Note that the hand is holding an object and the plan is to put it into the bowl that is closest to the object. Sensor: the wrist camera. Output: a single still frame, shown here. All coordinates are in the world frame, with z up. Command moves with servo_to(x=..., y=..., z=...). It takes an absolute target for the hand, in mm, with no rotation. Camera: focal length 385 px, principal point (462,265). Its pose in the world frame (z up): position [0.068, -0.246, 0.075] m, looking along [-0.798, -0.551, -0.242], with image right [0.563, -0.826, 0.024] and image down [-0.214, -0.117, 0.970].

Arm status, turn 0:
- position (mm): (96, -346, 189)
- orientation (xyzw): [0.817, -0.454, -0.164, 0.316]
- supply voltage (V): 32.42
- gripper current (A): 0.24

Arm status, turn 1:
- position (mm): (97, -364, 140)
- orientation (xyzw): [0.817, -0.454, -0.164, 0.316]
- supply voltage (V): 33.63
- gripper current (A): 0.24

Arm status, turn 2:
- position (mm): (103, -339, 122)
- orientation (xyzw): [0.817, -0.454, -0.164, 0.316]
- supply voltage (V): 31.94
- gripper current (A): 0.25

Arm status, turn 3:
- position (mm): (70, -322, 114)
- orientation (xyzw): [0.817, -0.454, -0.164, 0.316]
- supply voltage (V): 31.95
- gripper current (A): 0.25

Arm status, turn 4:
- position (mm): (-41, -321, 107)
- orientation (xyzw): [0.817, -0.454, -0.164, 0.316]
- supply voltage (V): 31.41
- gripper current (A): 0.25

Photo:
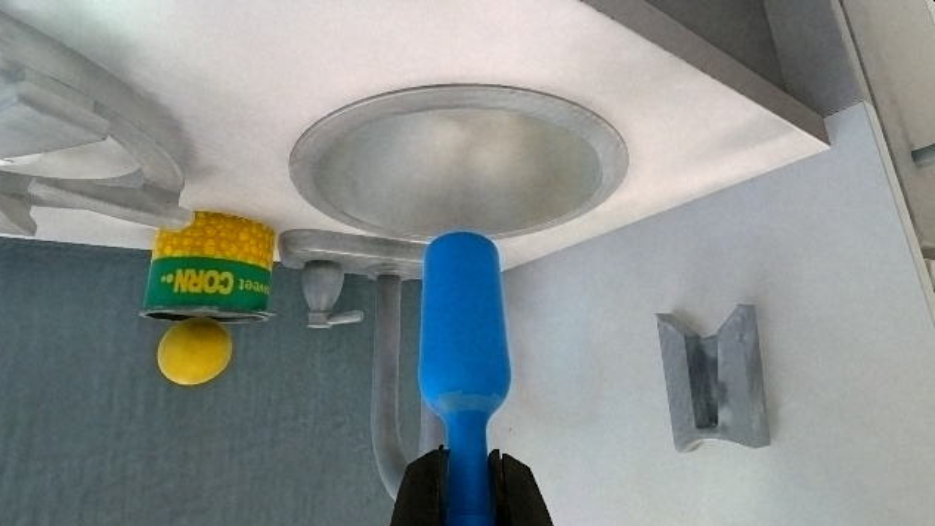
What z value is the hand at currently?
107
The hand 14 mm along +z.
servo_to(x=-41, y=-321, z=121)
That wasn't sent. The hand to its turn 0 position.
servo_to(x=96, y=-346, z=189)
